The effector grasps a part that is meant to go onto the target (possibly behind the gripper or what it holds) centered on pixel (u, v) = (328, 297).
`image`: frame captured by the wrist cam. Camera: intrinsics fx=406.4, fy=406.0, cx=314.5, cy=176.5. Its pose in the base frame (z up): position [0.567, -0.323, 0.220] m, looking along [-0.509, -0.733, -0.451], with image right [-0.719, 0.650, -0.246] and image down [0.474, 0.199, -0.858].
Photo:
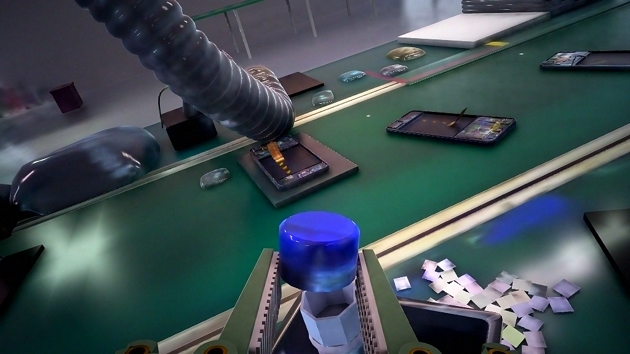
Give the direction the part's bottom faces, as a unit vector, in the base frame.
[0.32, -0.06, -0.95]

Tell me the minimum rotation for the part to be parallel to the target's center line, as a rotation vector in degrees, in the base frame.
[3, 19, 0]

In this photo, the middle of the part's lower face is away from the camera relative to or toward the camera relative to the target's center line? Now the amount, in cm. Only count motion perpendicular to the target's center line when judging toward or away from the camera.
0.44 cm toward

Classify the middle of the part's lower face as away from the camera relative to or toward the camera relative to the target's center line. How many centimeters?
0.44 cm toward

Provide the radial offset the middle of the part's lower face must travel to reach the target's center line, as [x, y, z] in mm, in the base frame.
[-3.0, -3.3, 0.0]

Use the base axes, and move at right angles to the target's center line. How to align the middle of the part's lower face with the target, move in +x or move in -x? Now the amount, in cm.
0.30 cm -x

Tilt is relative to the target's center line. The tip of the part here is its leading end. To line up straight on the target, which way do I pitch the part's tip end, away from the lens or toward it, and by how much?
Away from the lens, 7°

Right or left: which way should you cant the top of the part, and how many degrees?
Left, 18 degrees

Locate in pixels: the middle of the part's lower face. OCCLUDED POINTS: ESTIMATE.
[317, 269]

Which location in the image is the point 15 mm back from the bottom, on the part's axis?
[318, 239]

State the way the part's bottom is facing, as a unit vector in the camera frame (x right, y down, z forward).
[-0.03, 0.95, 0.31]

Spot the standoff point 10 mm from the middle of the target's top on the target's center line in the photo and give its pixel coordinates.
[323, 281]

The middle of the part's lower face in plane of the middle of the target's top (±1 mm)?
no

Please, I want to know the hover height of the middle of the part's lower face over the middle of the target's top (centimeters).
2.11

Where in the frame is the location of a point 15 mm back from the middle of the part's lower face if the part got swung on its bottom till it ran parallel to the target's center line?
[309, 243]

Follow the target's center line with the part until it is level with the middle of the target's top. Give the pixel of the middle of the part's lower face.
[328, 304]
